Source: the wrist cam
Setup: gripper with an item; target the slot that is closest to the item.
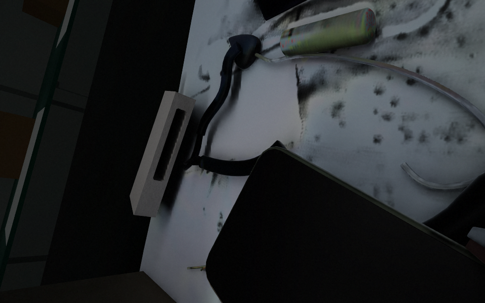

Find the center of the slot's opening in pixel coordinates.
(170, 145)
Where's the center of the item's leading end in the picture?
(237, 207)
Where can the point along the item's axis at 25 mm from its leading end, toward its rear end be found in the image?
(269, 238)
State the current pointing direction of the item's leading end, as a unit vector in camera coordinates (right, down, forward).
[-0.60, -0.41, 0.68]
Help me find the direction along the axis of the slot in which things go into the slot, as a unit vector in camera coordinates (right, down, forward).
[-0.48, -0.23, 0.85]
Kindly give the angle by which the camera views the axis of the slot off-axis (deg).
17.3
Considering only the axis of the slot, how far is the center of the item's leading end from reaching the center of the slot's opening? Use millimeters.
Hard to tell at this size: about 135 to 163 mm. A closer look would help.
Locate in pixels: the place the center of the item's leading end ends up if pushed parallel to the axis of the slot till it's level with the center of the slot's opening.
(171, 146)
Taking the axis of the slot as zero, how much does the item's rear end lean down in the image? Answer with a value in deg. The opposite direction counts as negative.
+12.5
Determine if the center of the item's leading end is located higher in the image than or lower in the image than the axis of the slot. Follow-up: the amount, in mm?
1 mm lower
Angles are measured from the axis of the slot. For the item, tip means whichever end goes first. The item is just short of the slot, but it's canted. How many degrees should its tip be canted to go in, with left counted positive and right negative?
-9.6°
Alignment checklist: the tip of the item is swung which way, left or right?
left
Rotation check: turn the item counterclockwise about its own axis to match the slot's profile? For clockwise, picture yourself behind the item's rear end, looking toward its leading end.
Yes
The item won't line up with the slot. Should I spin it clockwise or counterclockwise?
Spin it 2.7° counterclockwise.
